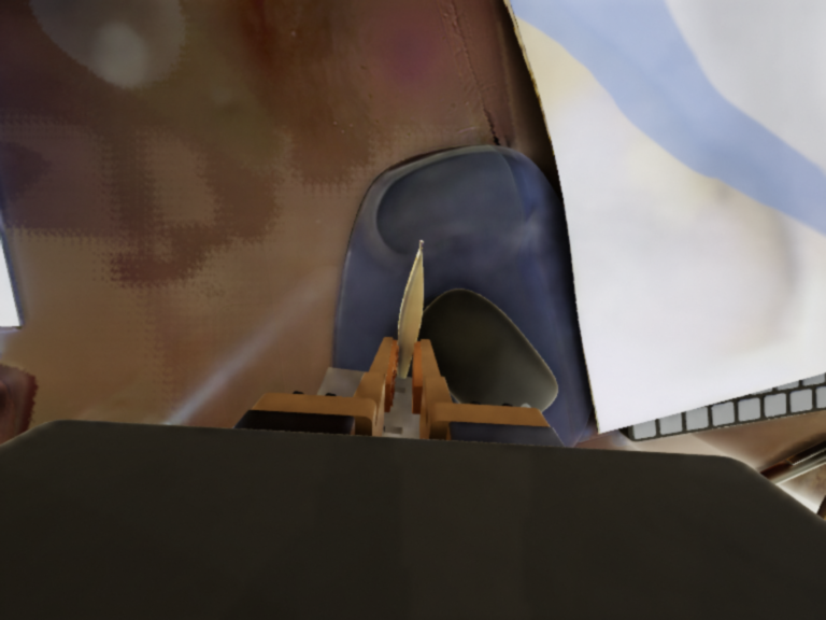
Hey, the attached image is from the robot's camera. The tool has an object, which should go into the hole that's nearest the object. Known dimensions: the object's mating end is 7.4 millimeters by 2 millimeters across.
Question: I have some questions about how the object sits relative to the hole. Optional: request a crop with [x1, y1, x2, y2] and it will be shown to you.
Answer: [330, 300, 440, 410]
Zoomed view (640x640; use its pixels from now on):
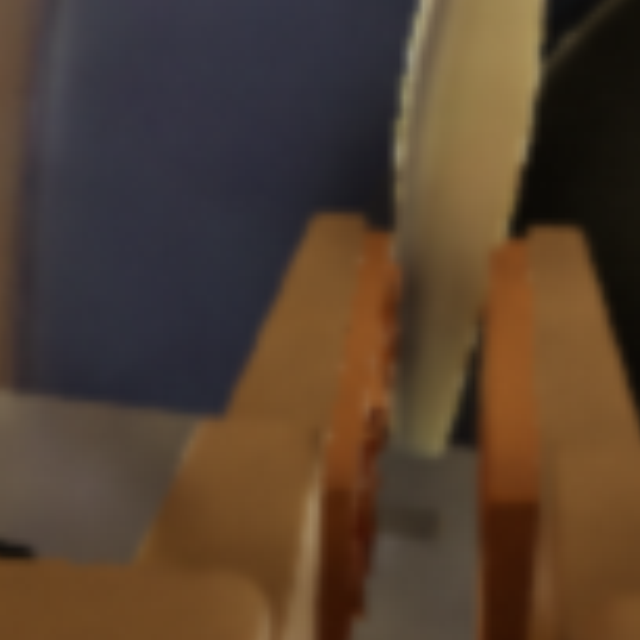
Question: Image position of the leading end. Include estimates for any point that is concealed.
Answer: (417, 449)
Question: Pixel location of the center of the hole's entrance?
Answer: (396, 521)
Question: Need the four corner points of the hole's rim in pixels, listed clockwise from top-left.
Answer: (349, 500), (445, 512), (443, 542), (345, 530)
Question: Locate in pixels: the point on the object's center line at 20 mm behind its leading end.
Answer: (444, 263)
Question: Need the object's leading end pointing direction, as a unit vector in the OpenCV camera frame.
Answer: [-0.13, 0.86, 0.49]
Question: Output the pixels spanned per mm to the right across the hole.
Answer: 11.2
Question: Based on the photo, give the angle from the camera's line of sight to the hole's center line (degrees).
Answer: 38
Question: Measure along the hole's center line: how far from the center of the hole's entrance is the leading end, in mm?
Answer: 9.6 mm
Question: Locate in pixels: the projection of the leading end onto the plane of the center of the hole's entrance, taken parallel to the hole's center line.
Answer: (405, 521)
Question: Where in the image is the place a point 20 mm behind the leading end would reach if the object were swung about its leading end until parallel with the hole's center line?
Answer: (443, 278)
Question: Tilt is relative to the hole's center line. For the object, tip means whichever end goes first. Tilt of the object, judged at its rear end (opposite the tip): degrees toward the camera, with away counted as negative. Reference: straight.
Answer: -5°
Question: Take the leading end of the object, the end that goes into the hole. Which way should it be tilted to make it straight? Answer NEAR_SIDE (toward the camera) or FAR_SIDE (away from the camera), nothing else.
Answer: FAR_SIDE
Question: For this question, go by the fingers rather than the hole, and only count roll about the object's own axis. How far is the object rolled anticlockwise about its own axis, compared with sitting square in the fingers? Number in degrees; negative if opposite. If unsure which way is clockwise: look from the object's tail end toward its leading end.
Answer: 6
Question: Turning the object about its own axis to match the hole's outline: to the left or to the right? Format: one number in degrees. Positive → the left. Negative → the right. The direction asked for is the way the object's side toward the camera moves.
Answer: 7
